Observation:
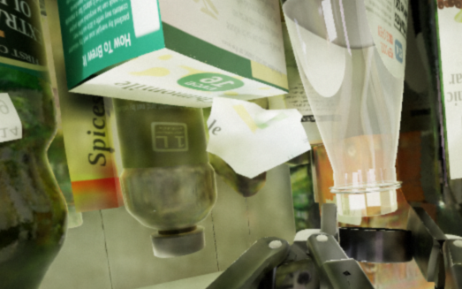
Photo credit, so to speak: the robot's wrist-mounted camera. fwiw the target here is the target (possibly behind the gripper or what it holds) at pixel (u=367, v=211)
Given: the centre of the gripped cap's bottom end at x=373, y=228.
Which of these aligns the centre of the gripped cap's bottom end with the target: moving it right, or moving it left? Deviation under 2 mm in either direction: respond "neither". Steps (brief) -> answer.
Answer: Leading end at x=373, y=228, target at x=367, y=211
Gap along the axis ≈ 6.8 mm
Pushed straight on, it lands at x=372, y=215
Its miss has a component of 4.9 px right
Scale that way ≈ 1.86 px/mm
Offset = 4.9 / 1.86 = 2.6 mm
So: left
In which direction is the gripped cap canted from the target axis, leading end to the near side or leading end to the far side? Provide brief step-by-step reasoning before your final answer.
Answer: Leading end at x=373, y=228
10 mm back along its center line: x=373, y=247
If it were straight, that would be at x=374, y=246
The difference has a component of 1.0 px to the near side
At about 0.55 px/mm, that's 1.0 / 0.55 = 1.8 mm
Its tail end leans asin(1.8 / 10) = 10° that way, so its leading end points to the far side
So: far side
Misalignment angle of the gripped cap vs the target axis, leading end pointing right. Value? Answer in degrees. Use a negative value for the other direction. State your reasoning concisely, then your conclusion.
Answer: Leading end at x=373, y=228
10 mm back along its center line: x=373, y=247
If it were straight, that would be at x=374, y=246
The difference has a component of 1.7 px left
At about 1.94 px/mm, that's 1.7 / 1.94 = 0.9 mm
Its tail end leans asin(0.9 / 10) = 5° that way, so its leading end points right
So: 5
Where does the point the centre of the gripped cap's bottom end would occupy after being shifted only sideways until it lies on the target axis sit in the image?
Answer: x=367, y=222
